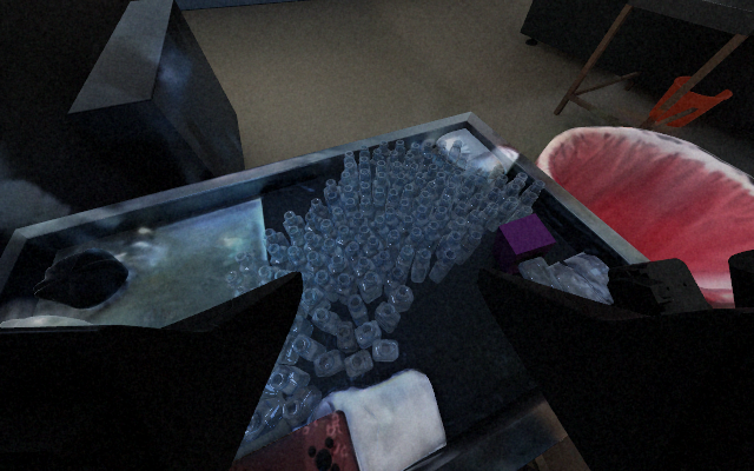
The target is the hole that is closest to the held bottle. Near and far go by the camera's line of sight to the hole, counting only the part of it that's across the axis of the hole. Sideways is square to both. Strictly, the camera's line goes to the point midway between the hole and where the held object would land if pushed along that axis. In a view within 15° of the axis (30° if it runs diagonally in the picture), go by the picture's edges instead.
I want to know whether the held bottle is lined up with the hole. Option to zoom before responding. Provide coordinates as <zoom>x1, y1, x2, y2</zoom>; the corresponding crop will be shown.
<zoom>480, 210, 600, 330</zoom>
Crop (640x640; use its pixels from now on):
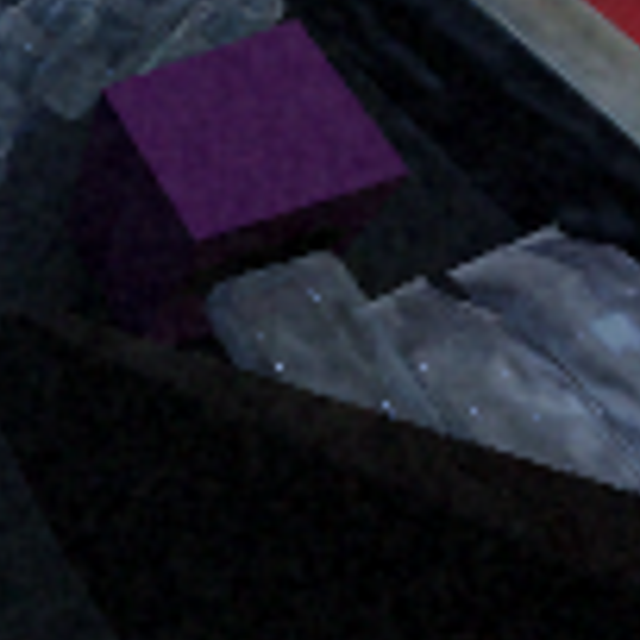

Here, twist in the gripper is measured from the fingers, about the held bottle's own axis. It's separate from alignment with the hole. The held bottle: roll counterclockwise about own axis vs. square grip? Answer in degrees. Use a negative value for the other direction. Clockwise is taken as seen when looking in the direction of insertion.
25

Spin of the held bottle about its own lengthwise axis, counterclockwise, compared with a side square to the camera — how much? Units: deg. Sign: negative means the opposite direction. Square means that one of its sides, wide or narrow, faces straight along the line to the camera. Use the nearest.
-19

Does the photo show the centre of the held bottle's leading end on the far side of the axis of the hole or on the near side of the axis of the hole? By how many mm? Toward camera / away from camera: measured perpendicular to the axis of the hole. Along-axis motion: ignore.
Unclear from this view: somewhere between 5 mm to the near side and 25 mm to the far side. I'd look again from closer, or from another side.
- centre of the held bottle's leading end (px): [264, 277]
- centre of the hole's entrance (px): [263, 261]
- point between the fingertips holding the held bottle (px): [382, 520]
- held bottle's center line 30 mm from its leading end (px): [324, 373]
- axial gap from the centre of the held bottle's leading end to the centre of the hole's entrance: 4 mm
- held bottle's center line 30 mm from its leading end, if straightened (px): [325, 373]
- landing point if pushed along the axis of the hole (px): [257, 266]
